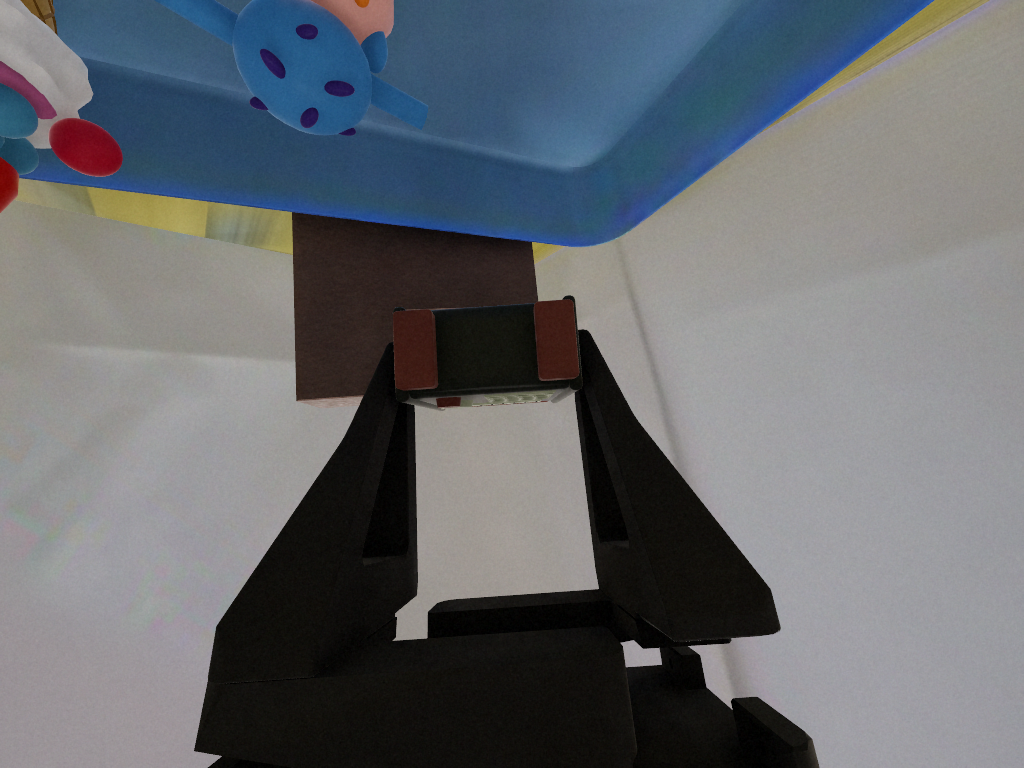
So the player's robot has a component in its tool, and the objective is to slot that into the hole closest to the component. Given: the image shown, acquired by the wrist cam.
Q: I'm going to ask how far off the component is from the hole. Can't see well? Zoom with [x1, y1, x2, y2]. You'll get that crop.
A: [310, 260, 660, 610]
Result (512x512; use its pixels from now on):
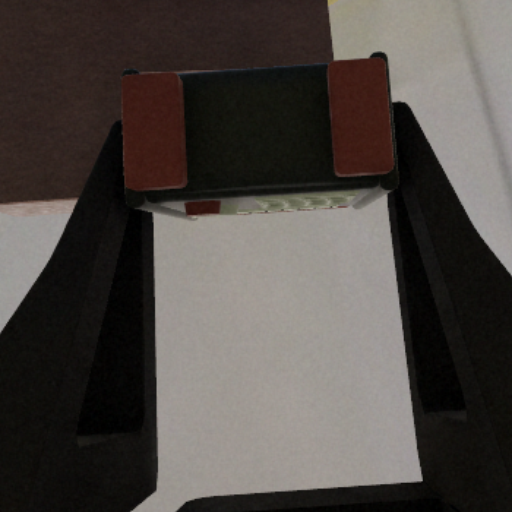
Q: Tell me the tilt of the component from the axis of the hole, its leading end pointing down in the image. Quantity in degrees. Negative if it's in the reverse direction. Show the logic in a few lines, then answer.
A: Leading end at (273, 170)
50 mm back along its center line: (261, 136)
If it were straight, that would be at (308, 128)
The difference has a component of 9.5 px down in the image
At about 5.0 px/mm, that's 9.5 / 5.0 = 1.9 mm
Its rear end leans asin(1.9 / 50) = 2° that way, so its leading end points up in the image
Answer: -2
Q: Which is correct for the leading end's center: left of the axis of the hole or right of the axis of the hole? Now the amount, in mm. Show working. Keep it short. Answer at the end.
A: Leading end at (273, 170), hole at (212, 113)
Gap along the axis ≈ 20.2 mm
Pushed straight in, it lands at (264, 180)
Its miss has a component of 53.1 px right
Scale that way ≈ 3.17 px/mm
Offset = 53.1 / 3.17 = 16.8 mm
Answer: right, 16.8 mm
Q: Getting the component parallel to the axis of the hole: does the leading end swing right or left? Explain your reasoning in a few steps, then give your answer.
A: Leading end at (273, 170)
50 mm back along its center line: (261, 136)
If it were straight, that would be at (308, 128)
The difference has a component of 46.2 px left
At about 5.07 px/mm, that's 46.2 / 5.07 = 9.1 mm
Its rear end leans asin(9.1 / 50) = 10° that way, so its leading end points right
Answer: left
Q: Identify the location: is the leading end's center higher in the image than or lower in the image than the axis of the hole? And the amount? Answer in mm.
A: lower, 21.1 mm
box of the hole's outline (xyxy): [125, 67, 296, 162]
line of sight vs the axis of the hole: 15°
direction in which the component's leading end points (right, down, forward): [0.01, 0.11, 0.99]
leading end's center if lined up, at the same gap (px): (214, 94)
